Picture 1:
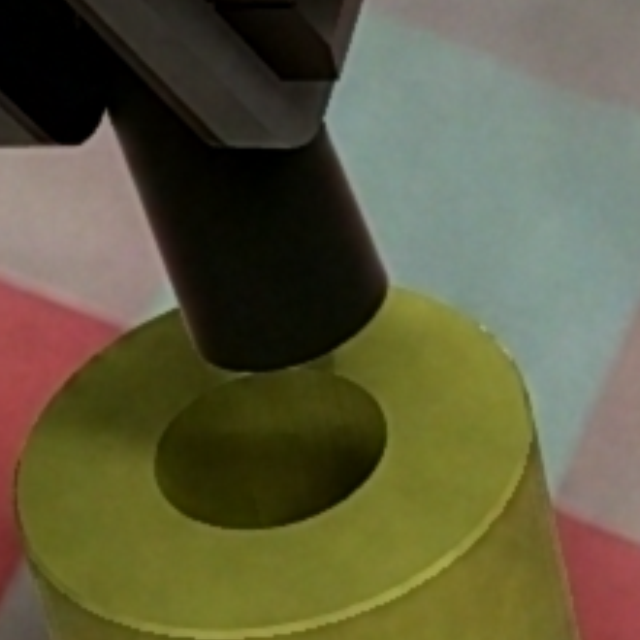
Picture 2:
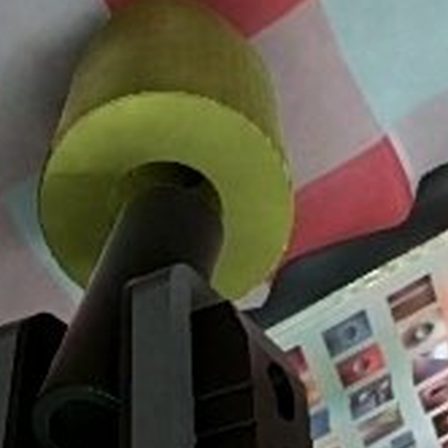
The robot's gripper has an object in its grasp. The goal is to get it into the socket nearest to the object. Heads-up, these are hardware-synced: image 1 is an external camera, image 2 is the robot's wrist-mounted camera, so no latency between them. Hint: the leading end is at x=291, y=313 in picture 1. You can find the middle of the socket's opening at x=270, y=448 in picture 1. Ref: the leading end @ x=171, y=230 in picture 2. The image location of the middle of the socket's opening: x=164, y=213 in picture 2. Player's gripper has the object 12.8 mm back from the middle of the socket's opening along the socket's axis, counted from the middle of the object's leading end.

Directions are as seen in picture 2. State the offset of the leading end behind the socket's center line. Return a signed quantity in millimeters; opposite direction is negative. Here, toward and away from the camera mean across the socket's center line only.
-4.0
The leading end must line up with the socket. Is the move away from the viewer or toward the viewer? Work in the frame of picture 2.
Away
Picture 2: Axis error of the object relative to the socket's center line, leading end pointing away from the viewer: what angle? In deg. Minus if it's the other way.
-3
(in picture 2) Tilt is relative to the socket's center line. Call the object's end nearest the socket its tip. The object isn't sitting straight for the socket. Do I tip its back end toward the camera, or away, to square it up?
Toward
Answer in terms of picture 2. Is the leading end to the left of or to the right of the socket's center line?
Right
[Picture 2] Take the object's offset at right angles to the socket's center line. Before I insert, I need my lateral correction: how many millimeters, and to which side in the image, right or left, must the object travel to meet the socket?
1.3 mm, left
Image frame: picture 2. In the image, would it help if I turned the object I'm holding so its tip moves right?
No
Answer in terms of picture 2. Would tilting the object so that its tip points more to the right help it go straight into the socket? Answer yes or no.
no
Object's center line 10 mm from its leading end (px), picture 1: x=251, y=209
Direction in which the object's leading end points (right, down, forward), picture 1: [0.29, 0.79, 0.55]
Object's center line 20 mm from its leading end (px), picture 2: x=139, y=309
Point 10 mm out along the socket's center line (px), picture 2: x=162, y=244
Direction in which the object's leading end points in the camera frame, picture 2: [0.25, -0.45, 0.86]
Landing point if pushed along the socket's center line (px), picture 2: x=174, y=191
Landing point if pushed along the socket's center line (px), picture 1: x=321, y=432
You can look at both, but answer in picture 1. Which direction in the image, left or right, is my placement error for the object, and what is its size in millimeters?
Right, 4.2 mm
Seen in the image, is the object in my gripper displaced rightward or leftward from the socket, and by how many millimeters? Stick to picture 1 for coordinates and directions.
Rightward, 4.2 mm
